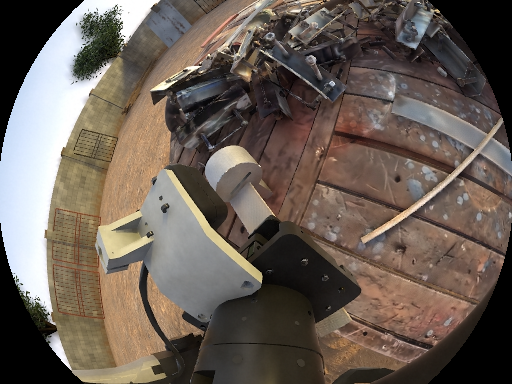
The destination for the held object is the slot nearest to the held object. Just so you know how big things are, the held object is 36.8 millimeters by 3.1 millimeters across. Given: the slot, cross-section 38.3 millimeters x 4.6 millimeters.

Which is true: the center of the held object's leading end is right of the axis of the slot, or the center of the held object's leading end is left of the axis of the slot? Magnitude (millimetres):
6.4 mm left
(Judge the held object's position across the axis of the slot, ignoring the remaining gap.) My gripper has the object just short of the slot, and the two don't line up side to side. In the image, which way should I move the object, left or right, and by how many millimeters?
Right, 6.4 mm
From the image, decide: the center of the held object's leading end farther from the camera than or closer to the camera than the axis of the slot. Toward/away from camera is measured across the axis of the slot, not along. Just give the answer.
Farther
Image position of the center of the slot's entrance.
[240, 183]
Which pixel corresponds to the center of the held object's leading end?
[239, 191]
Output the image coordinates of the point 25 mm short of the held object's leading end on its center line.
[249, 206]
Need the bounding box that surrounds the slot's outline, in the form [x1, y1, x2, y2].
[228, 171, 251, 195]
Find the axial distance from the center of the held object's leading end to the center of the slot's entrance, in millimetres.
1.8
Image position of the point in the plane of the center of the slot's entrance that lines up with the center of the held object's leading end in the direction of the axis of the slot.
[238, 191]
